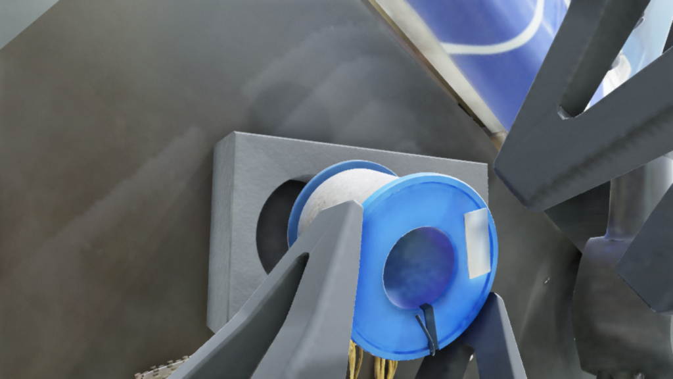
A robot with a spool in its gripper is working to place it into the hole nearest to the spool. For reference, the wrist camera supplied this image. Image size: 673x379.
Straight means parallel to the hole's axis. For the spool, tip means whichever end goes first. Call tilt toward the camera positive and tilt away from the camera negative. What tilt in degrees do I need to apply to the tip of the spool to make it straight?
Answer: +5.5°

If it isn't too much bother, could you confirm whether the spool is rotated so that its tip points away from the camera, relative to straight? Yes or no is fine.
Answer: Yes

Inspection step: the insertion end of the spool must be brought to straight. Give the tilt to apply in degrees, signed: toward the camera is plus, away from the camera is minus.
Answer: 5.5°

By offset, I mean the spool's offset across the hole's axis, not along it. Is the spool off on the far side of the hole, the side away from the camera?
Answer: No

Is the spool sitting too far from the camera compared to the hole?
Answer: No

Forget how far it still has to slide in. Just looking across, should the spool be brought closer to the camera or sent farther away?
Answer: farther away

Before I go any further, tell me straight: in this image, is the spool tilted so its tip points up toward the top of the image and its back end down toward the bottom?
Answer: Yes

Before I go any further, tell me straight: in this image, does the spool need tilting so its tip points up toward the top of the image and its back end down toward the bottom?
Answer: No

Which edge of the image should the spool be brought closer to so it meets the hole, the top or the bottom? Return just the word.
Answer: bottom

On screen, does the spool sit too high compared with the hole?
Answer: Yes
